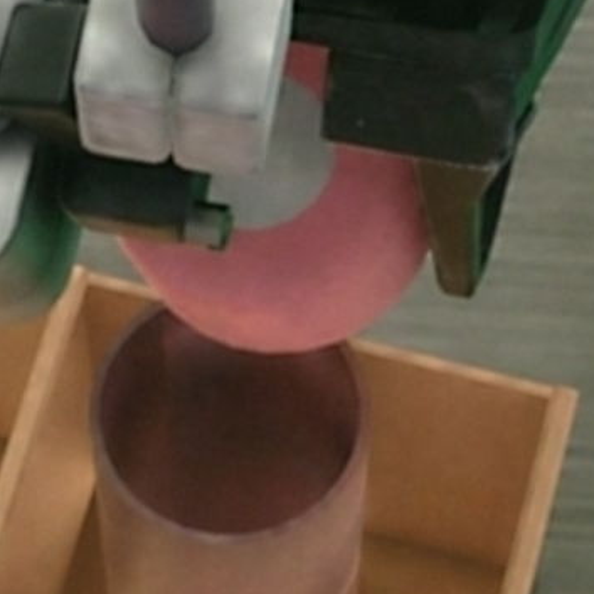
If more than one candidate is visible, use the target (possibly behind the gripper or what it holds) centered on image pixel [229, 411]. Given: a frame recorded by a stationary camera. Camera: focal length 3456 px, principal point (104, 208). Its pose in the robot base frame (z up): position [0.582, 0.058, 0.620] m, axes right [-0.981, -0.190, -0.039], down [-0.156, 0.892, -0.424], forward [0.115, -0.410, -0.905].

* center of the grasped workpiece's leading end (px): (282, 198)
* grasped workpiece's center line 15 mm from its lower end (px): (266, 170)
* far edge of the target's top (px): (230, 281)
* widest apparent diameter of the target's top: 284 px
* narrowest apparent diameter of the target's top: 261 px
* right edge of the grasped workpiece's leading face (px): (440, 192)
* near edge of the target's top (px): (228, 546)
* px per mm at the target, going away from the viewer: 6.4
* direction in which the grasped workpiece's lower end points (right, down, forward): [0.20, 0.26, 0.95]
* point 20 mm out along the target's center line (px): (228, 359)

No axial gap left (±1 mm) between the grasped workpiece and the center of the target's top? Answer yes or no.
no
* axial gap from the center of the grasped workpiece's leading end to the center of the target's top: 31.1 mm
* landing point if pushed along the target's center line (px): (281, 287)
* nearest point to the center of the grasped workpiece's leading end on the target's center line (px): (228, 328)
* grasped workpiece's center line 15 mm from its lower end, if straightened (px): (283, 152)

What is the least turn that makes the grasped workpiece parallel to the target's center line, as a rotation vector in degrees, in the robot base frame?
[11, -7, 0]

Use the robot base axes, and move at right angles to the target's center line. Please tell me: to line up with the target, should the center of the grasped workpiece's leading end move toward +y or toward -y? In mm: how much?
+y, 20.8 mm

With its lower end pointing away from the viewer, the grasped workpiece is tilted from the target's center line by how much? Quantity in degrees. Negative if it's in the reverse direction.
10

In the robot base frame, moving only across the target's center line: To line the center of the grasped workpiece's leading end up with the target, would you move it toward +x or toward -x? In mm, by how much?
+x, 4.1 mm

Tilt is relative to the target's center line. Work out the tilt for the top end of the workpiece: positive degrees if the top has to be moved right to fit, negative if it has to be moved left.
+9°

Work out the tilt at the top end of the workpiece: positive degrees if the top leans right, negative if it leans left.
-9°

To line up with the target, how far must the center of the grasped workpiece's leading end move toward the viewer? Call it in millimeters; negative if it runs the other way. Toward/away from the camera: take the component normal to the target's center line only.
19.8

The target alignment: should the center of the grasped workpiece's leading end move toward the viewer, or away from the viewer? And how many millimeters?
toward, 19.8 mm
